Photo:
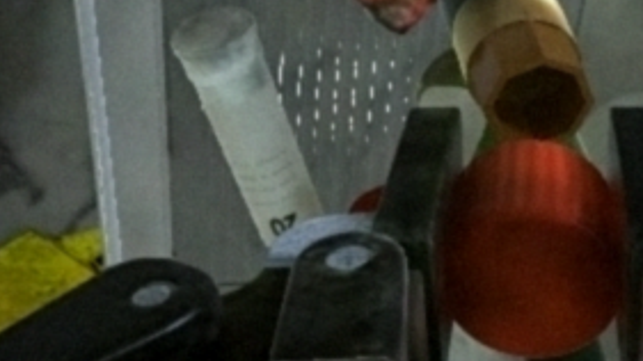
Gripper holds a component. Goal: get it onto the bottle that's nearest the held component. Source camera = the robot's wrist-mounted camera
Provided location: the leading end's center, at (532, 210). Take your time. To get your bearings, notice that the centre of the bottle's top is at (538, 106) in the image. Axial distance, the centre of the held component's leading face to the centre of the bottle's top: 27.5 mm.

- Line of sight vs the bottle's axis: 38.0°
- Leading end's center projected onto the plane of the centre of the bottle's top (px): (496, 98)
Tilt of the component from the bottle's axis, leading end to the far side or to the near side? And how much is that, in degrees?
Far side, 13.0°
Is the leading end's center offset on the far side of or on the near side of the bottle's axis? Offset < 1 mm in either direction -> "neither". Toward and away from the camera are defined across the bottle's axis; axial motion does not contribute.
Near side
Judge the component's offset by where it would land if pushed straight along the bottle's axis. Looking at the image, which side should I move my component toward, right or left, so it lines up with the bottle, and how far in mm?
Right, 6.1 mm
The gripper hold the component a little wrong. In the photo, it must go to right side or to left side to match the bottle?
Right side
